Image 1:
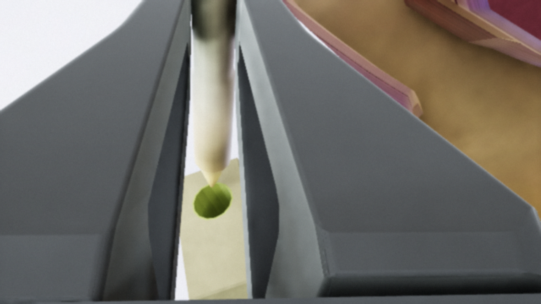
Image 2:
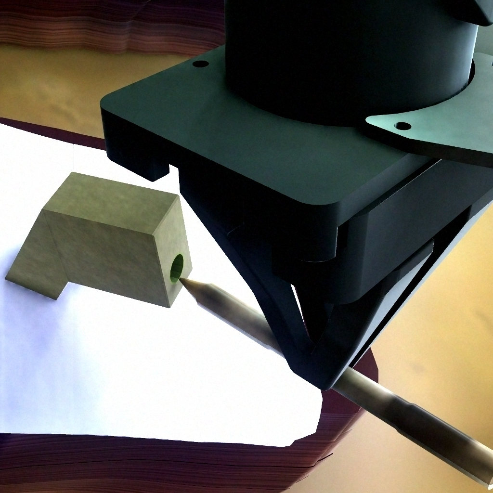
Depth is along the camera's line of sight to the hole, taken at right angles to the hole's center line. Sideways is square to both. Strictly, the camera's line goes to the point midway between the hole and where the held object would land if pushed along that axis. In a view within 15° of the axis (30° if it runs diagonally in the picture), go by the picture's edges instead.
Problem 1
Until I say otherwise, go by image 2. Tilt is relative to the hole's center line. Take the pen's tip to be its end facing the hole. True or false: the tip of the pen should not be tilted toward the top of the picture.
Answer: True
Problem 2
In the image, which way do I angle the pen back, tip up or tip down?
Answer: Tip down
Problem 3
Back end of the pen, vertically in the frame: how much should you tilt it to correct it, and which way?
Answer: 14°, up
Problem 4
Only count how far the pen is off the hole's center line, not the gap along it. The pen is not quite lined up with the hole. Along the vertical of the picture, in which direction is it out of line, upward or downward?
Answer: Downward
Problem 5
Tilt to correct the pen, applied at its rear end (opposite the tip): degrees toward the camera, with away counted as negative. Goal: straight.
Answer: -15°
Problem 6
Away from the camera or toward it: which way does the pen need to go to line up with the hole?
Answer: toward
